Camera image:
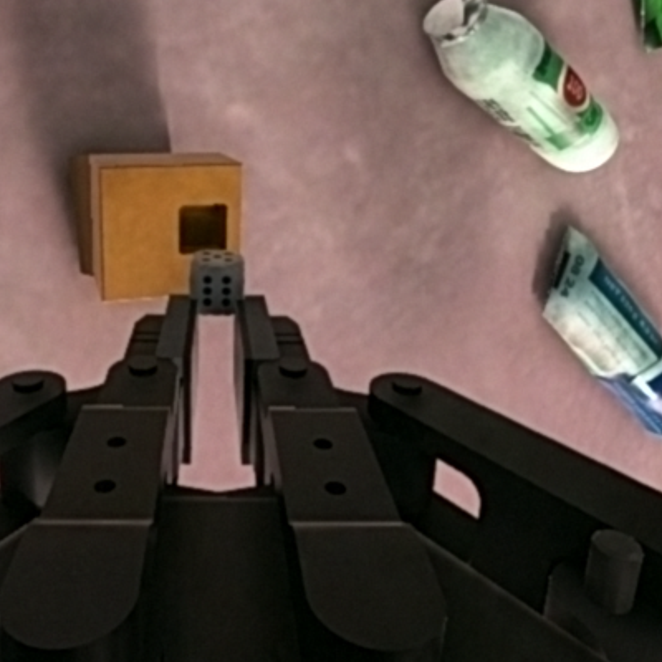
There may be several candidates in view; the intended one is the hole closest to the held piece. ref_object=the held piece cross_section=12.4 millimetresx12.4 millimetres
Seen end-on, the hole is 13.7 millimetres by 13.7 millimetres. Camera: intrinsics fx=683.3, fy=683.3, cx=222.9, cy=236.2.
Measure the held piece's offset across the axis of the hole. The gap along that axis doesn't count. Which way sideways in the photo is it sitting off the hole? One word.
left
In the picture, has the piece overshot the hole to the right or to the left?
It has overshot to the left.
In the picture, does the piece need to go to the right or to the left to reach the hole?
It needs to go to the right.
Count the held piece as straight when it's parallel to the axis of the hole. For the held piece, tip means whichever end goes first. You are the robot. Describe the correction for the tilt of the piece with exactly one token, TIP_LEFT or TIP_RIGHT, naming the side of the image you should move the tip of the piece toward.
TIP_LEFT
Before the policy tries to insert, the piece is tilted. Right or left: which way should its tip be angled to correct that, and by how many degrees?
Left, 16 degrees
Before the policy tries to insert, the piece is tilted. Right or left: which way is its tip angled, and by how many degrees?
Right, 16 degrees
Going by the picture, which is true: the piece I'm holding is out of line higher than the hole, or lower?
lower
